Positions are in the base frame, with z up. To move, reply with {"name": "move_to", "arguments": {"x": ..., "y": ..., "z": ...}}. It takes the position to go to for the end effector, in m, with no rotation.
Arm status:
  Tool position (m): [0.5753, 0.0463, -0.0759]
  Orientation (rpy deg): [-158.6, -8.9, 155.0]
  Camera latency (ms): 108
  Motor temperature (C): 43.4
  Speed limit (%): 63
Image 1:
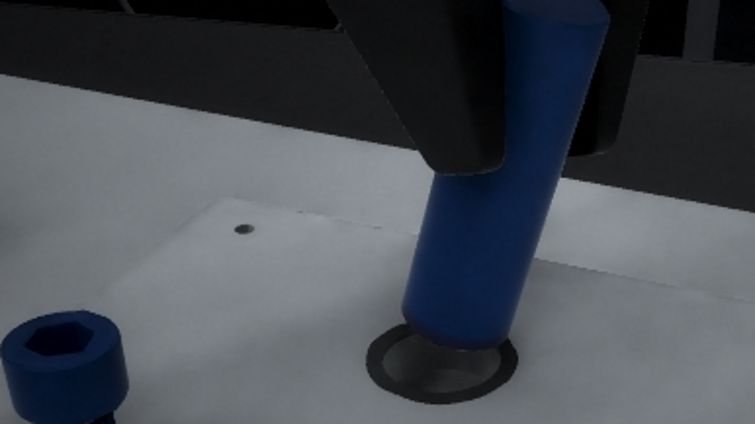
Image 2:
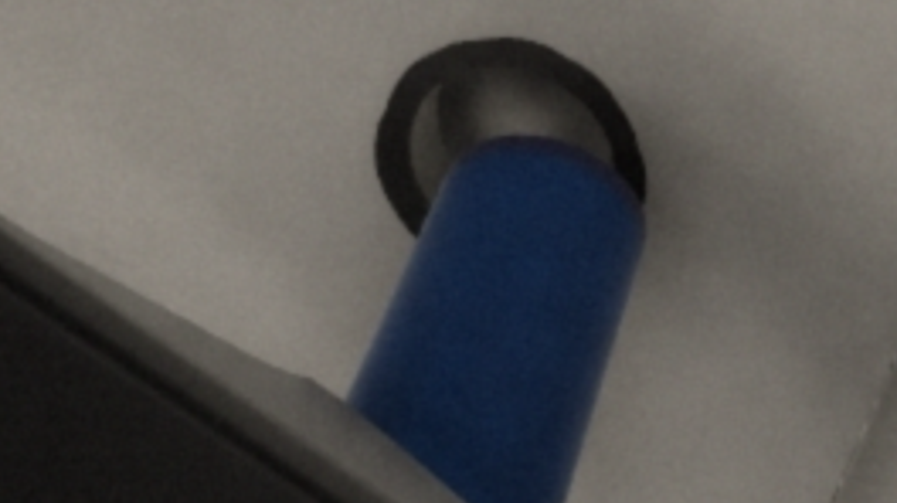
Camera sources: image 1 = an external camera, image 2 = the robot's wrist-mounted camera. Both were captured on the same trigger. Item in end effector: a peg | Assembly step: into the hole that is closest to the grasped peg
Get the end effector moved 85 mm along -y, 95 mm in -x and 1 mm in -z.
{"name": "move_to", "arguments": {"x": 0.4803, "y": -0.0387, "z": -0.0769}}
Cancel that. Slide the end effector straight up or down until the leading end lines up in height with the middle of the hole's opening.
{"name": "move_to", "arguments": {"x": 0.5753, "y": 0.0463, "z": -0.0801}}
